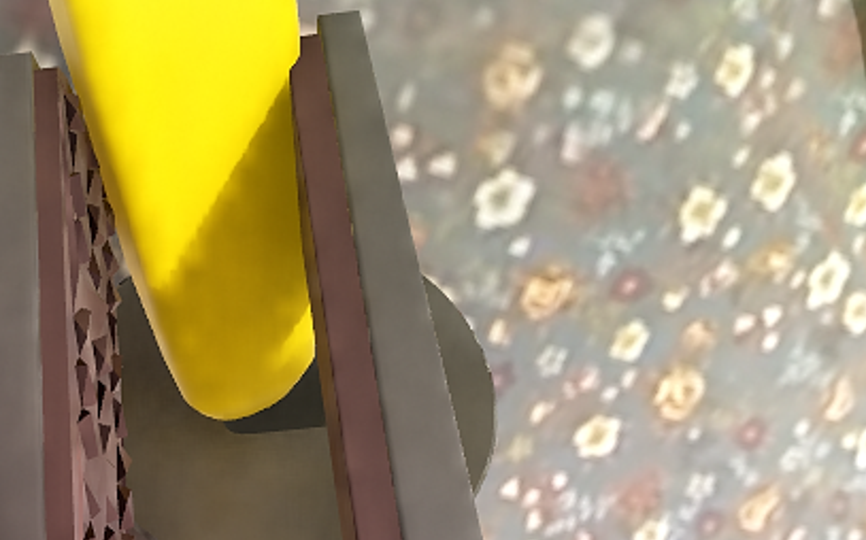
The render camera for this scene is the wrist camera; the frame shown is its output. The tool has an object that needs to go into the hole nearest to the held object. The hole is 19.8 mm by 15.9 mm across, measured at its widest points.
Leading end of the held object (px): [243, 382]
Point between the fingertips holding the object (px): [190, 110]
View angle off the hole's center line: 32°
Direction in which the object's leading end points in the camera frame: [0.09, 0.63, 0.77]
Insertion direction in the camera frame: [-0.07, 0.58, 0.81]
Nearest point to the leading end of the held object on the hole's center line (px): [293, 351]
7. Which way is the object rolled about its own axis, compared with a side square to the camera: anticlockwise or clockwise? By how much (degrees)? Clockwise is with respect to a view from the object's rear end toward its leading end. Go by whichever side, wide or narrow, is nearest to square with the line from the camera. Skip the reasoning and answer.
Anticlockwise, 15°
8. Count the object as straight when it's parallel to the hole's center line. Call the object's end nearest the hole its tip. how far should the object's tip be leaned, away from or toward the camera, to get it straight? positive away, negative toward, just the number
+2°
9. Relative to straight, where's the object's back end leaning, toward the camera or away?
It's leaning away from the camera.
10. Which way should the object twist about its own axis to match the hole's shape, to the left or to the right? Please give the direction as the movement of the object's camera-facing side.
Left
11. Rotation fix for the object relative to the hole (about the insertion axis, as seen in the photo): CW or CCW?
CW
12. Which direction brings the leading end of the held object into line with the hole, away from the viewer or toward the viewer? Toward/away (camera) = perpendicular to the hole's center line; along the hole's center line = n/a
Away
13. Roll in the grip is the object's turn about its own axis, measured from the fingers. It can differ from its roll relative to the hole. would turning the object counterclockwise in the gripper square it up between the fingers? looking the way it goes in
no
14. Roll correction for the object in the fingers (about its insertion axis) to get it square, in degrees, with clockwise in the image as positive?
20°
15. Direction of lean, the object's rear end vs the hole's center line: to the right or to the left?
Left
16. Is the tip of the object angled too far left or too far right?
Too far right
